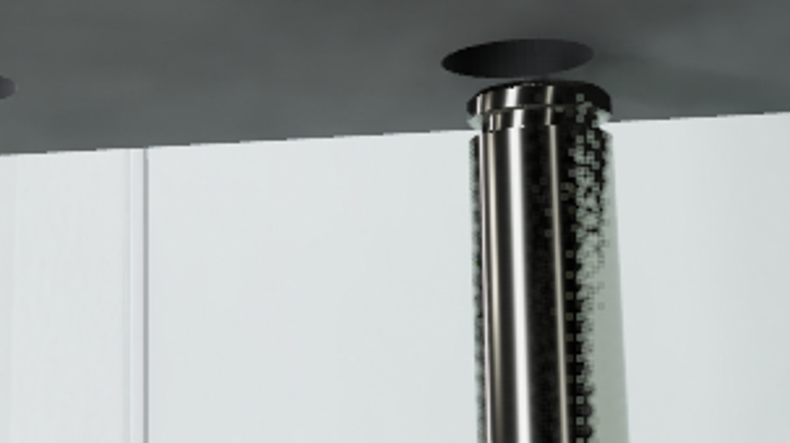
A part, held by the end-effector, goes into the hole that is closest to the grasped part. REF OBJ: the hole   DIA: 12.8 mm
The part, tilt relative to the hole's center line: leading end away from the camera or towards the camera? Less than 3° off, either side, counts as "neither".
neither

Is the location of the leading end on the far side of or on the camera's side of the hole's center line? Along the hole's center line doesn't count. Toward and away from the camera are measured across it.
Far side

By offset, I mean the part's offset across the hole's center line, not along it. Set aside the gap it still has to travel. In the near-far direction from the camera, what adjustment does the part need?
Move it nearer the camera.

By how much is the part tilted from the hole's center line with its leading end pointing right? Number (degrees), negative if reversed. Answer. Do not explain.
2

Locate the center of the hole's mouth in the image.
(518, 59)

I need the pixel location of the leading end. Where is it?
(539, 95)

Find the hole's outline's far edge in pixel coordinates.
(520, 77)

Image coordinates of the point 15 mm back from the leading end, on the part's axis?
(546, 276)

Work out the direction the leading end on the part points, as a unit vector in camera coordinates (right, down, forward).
[-0.05, -0.95, 0.30]

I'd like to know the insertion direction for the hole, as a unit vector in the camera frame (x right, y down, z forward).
[-0.08, -0.95, 0.29]

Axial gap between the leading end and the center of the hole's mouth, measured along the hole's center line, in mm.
2.8 mm

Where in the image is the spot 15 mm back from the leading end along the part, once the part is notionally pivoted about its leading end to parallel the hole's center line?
(551, 275)

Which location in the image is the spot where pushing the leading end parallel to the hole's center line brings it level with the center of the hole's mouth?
(536, 62)

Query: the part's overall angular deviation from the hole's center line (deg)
2
